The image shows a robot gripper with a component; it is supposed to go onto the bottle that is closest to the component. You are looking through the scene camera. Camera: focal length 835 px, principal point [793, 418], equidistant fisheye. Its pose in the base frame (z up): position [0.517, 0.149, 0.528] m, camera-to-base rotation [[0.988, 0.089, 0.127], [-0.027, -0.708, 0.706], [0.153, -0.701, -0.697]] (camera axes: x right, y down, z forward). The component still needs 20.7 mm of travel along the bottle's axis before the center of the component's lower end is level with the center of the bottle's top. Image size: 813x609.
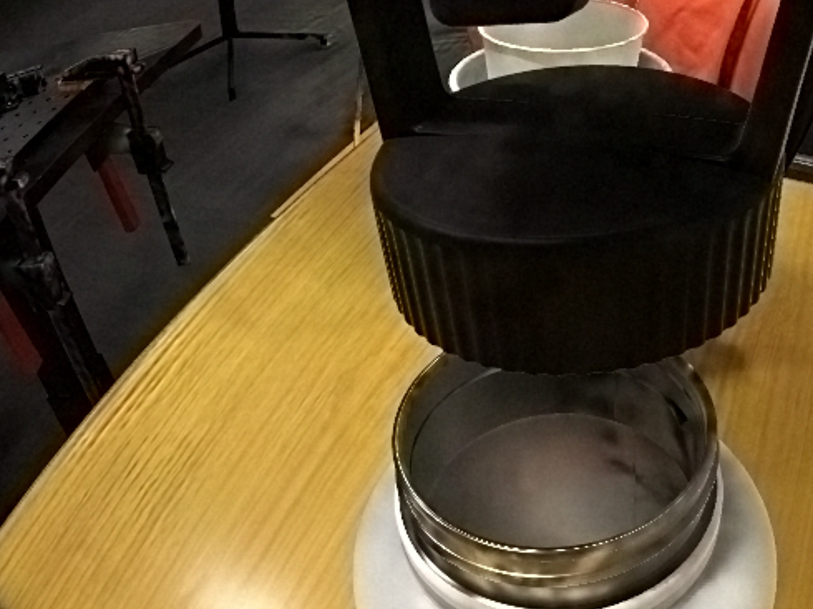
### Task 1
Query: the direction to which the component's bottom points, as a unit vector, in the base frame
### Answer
[0.05, -0.01, -1.00]
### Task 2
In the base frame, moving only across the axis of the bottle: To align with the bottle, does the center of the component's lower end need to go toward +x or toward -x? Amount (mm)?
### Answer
1.9 mm -x
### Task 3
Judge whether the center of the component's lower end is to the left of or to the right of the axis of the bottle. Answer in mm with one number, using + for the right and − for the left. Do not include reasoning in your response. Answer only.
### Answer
+6.0
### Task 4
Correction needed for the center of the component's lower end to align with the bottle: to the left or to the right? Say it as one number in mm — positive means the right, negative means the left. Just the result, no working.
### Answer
-6.0
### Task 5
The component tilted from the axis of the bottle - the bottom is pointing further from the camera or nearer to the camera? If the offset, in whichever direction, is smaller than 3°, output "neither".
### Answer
neither
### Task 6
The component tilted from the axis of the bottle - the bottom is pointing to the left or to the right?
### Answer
right
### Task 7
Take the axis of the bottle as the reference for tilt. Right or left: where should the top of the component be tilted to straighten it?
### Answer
right
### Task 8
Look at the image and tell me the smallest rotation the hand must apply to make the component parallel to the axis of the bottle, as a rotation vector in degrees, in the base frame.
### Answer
[1, 3, 0]
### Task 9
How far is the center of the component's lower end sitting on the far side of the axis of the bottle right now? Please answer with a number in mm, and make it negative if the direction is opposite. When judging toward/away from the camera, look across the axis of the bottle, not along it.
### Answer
+20.1
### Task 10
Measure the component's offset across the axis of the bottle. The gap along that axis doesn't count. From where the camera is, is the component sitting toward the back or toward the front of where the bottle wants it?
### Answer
back
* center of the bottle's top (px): [552, 417]
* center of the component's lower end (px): [581, 252]
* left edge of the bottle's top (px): [389, 426]
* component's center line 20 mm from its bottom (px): [576, 151]
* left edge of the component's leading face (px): [394, 269]
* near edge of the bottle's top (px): [559, 556]
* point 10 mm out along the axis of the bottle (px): [550, 375]
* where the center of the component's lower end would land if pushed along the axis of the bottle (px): [582, 341]
